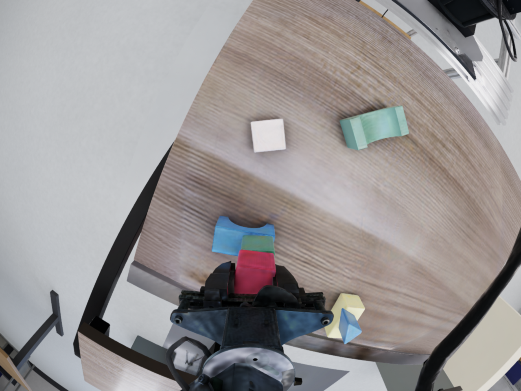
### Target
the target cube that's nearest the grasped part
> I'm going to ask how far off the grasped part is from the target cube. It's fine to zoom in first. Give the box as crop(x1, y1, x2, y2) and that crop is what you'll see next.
crop(210, 190, 310, 290)
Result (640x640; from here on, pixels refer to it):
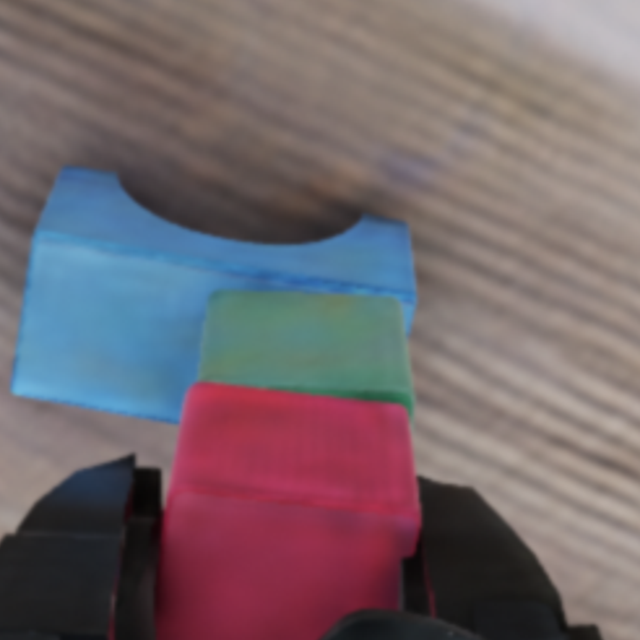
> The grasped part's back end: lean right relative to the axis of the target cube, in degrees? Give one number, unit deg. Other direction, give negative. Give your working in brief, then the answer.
Leading end at [282, 486]
20 mm back along its center line: [281, 565]
If it were straight, that would be at [279, 573]
The difference has a component of 2.0 px right
At about 8.08 px/mm, that's 2.0 / 8.08 = 0.2 mm
Its back end leans asin(0.2 / 20) = 1° that way, so its leading end points left
Answer: 1
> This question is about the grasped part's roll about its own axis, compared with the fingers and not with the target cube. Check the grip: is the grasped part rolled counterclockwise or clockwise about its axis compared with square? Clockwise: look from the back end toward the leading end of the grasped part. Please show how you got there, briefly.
Across its leading end, its midline runs from [174, 471] to [390, 500]
Square in the fingers, that would run from [173, 484] to [391, 488]
So it's rolled about 8° clockwise
Answer: clockwise
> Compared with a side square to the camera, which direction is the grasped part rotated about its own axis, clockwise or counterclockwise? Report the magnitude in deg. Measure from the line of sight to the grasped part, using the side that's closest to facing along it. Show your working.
Across its leading end, its midline runs from [174, 471] to [390, 500]
Square to the camera, that would run from [173, 484] to [391, 488]
So it's rolled about 7° clockwise
Answer: 7° clockwise
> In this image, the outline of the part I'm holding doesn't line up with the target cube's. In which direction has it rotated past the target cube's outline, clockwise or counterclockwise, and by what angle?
Clockwise, 6°.
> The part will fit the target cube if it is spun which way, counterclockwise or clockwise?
counterclockwise
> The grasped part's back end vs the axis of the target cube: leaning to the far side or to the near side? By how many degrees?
4° to the near side
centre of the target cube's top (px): [301, 479]
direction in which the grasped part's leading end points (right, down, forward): [-0.02, -0.21, 0.98]
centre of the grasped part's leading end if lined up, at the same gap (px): [301, 486]
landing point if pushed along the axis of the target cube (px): [283, 480]
